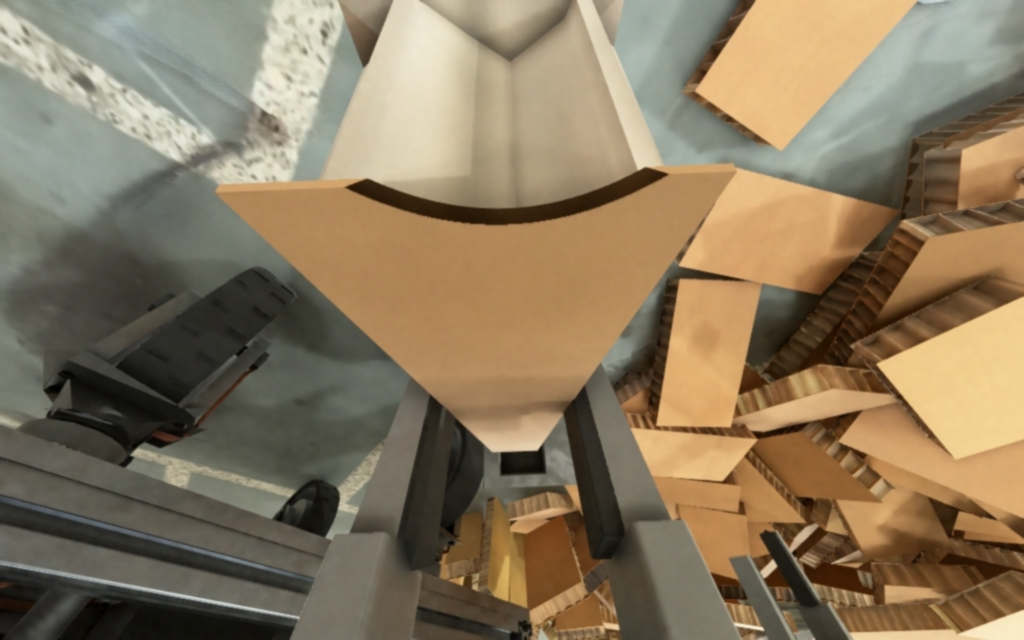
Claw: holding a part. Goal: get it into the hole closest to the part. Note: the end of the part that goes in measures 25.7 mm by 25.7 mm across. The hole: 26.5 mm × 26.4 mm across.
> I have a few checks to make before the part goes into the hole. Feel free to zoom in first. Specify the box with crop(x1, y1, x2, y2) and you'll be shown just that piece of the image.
crop(450, 350, 600, 500)
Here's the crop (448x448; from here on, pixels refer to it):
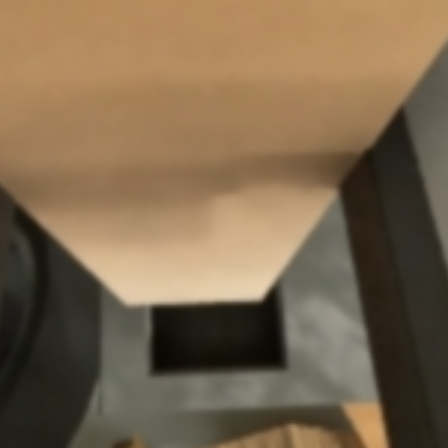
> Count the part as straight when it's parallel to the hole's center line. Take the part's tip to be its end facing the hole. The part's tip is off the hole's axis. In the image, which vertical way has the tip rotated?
Down
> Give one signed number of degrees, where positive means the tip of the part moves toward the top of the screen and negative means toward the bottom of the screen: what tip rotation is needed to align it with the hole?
5
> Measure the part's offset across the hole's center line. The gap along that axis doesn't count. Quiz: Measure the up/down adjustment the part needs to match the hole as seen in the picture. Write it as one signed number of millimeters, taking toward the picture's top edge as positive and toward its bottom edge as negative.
-11.8 mm
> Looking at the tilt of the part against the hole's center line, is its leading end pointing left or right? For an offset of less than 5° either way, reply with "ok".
ok
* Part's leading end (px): [191, 232]
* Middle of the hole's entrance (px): [214, 297]
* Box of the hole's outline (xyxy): [145, 222, 288, 376]
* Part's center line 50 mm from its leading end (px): [187, 183]
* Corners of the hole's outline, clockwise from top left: [145, 228], [276, 222], [288, 370], [148, 376]
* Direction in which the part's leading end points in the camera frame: [0.02, 0.47, 0.88]
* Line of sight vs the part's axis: 8°
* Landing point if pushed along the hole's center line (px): [191, 232]
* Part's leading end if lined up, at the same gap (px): [214, 297]
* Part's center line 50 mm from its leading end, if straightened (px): [190, 211]
